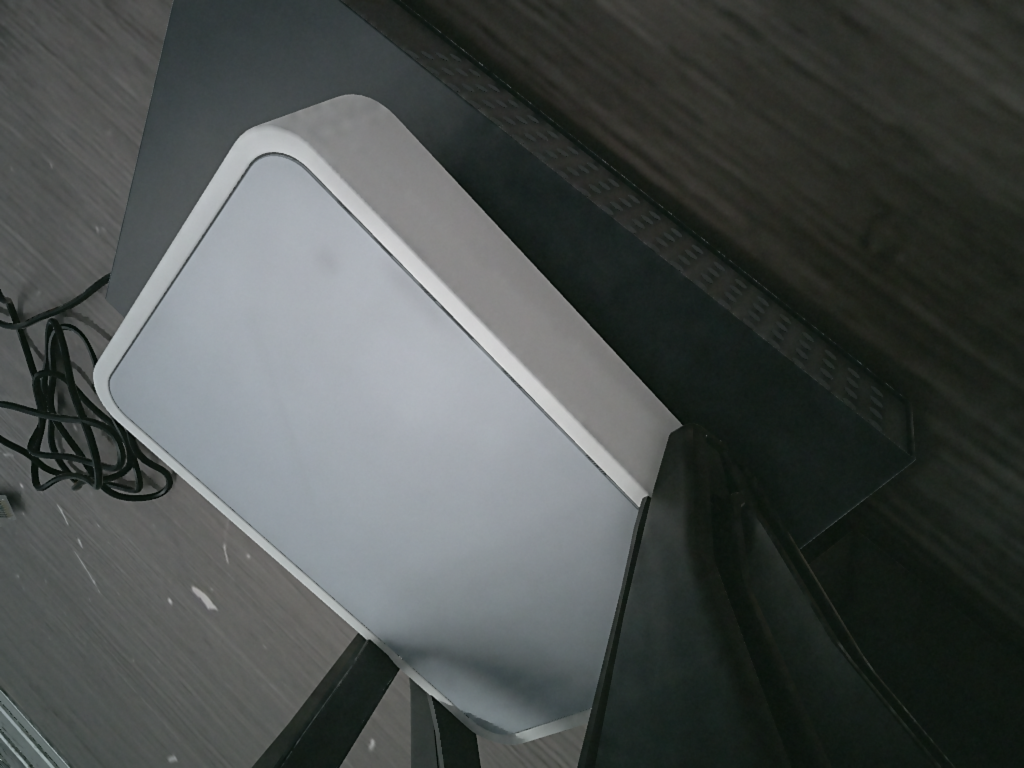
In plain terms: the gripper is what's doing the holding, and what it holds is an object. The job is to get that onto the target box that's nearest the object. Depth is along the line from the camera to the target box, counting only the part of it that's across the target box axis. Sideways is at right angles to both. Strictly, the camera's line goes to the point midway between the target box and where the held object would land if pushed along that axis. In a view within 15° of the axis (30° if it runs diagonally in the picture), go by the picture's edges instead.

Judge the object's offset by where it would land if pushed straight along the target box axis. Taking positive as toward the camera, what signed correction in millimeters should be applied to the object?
-12.9 mm
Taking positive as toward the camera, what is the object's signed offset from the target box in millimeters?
+12.9 mm
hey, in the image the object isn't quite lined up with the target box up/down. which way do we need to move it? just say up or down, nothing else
up
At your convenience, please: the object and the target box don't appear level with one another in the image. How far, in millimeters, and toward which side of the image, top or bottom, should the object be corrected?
Toward the top, 18.2 mm
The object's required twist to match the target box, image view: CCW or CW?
CCW
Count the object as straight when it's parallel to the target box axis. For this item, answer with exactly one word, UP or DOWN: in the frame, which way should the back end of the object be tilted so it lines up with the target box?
UP
